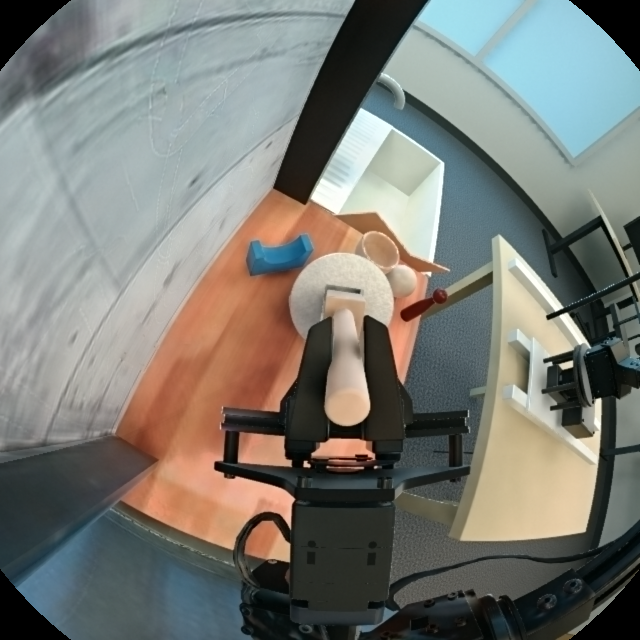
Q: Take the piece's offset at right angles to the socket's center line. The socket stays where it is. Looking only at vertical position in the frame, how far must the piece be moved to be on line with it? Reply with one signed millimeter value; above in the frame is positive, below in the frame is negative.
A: +1.8 mm
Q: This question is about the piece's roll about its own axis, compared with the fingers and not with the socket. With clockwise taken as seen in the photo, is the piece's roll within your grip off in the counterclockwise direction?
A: No
